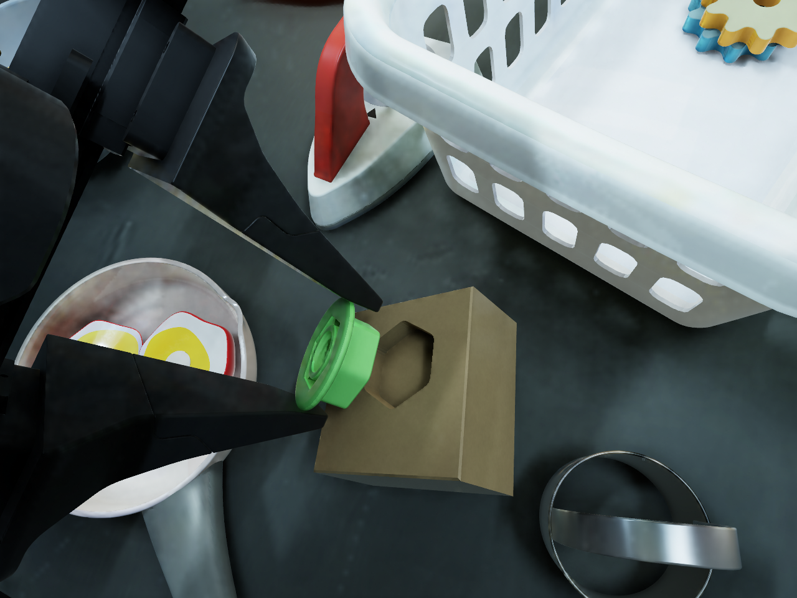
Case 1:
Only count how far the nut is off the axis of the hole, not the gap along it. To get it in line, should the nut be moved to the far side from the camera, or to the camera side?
To the camera side, 4.6 mm.
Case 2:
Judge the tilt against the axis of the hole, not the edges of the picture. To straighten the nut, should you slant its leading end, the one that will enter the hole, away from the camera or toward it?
away
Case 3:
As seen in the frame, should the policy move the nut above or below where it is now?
Above
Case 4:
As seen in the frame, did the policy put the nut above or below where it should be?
Below
